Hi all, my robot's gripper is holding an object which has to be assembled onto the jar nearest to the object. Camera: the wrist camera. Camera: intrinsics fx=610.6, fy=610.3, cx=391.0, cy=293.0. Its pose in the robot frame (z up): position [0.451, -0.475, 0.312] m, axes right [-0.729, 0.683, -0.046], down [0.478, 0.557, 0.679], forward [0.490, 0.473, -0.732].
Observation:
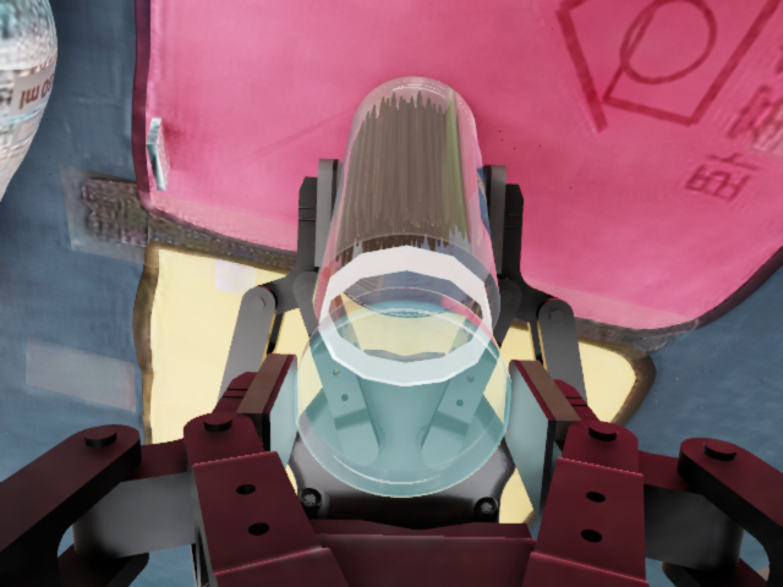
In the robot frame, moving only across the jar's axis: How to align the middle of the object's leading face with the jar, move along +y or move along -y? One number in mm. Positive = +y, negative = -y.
-3
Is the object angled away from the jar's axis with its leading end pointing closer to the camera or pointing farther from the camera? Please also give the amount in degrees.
24.1° farther
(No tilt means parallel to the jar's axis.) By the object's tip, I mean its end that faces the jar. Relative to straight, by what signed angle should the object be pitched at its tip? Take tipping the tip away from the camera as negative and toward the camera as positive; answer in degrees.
+24.1°
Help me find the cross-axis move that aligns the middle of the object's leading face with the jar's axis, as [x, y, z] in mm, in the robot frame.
[-3.1, -2.8, 0.0]
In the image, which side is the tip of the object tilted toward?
Left
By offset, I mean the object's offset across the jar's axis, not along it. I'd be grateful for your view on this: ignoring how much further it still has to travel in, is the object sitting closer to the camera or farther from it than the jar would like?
farther
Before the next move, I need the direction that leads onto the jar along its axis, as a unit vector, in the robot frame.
[0.00, 0.00, -1.00]
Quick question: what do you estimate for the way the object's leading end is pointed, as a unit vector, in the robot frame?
[0.31, 0.26, -0.91]
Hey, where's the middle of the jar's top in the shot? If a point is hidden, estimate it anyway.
(404, 332)
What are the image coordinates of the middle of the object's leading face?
(401, 384)
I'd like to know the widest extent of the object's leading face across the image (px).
206
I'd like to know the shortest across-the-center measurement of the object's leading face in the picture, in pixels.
184
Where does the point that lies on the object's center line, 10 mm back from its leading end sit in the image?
(402, 402)
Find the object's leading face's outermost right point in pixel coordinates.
(504, 386)
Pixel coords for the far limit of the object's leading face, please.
(399, 471)
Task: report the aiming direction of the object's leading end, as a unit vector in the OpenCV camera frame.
[-0.01, -0.32, 0.95]
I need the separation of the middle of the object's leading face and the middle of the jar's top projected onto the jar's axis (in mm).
15
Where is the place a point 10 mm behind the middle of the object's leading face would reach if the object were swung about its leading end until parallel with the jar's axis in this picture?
(400, 415)
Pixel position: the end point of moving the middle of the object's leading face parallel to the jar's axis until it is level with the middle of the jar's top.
(403, 342)
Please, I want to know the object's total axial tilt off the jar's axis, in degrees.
24.2
